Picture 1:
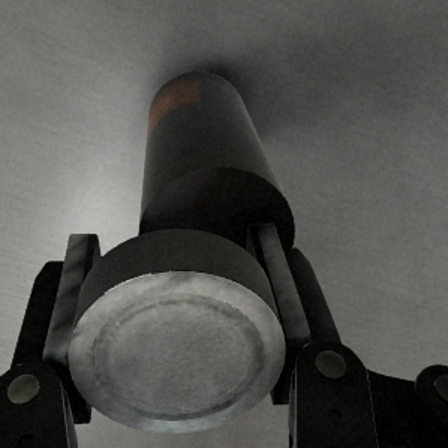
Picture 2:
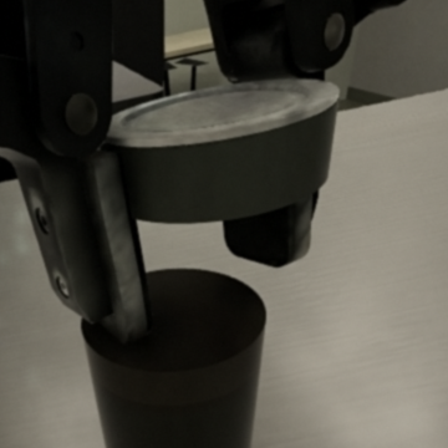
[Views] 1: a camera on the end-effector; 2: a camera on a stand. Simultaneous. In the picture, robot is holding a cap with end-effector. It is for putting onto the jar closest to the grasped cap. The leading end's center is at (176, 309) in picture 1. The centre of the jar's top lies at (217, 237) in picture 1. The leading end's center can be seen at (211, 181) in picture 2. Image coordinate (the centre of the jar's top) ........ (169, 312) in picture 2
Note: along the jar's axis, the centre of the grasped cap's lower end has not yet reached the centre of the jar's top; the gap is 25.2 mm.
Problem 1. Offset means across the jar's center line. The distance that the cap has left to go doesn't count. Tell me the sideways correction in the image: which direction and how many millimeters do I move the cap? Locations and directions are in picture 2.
Left, 9 mm
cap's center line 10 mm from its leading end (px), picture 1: (177, 348)
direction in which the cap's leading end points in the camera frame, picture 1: [-0.05, -0.41, 0.91]
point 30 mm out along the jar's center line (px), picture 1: (232, 324)
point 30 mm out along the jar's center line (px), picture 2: (162, 173)
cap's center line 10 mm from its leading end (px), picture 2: (210, 124)
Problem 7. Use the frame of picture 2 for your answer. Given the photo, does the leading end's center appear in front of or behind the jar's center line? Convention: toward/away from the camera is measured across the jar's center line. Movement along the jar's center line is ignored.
behind
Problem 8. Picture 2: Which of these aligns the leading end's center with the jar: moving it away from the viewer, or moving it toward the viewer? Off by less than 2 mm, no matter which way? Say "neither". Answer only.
toward
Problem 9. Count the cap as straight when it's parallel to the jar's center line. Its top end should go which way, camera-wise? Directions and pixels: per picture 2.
Toward the camera.
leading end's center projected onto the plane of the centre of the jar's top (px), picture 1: (173, 239)
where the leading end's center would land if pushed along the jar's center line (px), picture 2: (209, 294)
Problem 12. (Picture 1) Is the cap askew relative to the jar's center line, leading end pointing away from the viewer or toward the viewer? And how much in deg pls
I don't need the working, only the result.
3 degrees toward
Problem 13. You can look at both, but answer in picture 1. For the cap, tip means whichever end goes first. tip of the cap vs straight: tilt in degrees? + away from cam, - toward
-3°
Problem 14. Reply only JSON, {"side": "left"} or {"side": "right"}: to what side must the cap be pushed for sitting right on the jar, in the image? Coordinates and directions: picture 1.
{"side": "right"}
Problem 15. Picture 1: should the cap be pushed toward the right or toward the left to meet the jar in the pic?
toward the right
